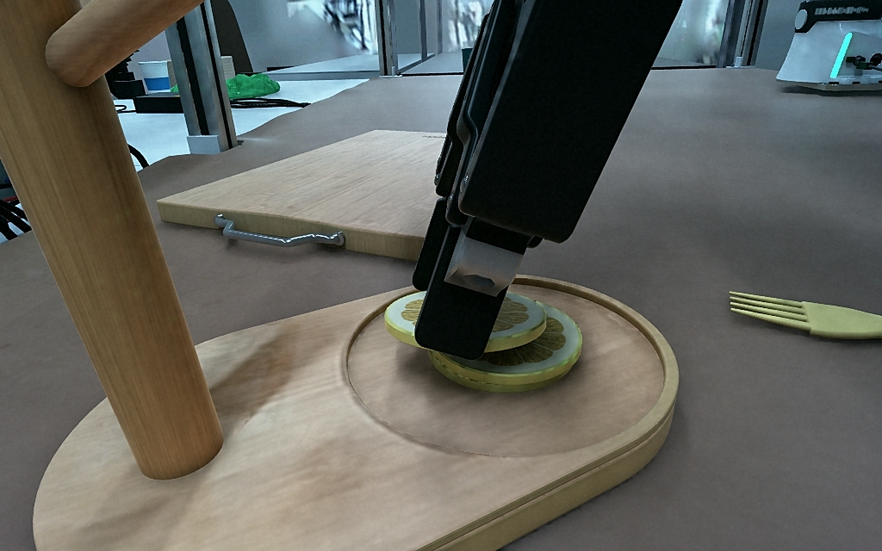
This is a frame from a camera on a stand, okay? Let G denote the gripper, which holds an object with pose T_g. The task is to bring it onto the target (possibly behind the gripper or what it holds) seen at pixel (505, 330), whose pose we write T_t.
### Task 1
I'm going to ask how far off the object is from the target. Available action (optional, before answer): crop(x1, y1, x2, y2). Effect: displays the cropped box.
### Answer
crop(310, 91, 770, 551)
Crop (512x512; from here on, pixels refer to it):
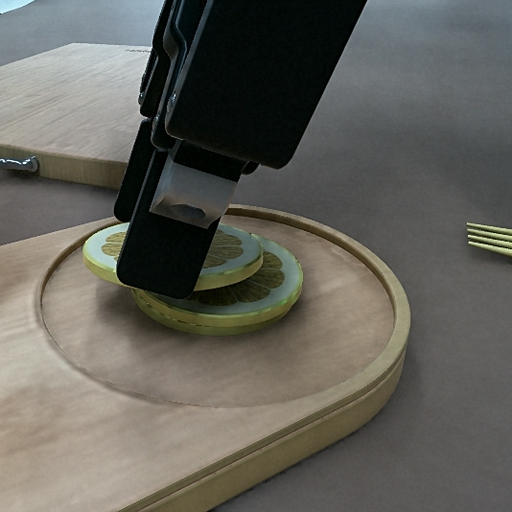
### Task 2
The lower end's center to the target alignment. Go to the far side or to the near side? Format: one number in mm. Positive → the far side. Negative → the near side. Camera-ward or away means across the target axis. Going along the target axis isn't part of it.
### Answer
+10.6
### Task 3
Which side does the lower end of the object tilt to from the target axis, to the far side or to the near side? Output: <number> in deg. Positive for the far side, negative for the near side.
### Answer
-10
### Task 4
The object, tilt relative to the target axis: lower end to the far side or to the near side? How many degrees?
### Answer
Near side, 10°
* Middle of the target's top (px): [217, 266]
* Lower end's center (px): [172, 256]
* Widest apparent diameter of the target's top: 170 px
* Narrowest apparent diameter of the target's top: 87 px
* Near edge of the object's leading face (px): [168, 292]
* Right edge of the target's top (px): [302, 267]
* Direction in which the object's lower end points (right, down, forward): [0.01, 0.97, 0.26]
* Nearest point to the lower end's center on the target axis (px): [218, 241]
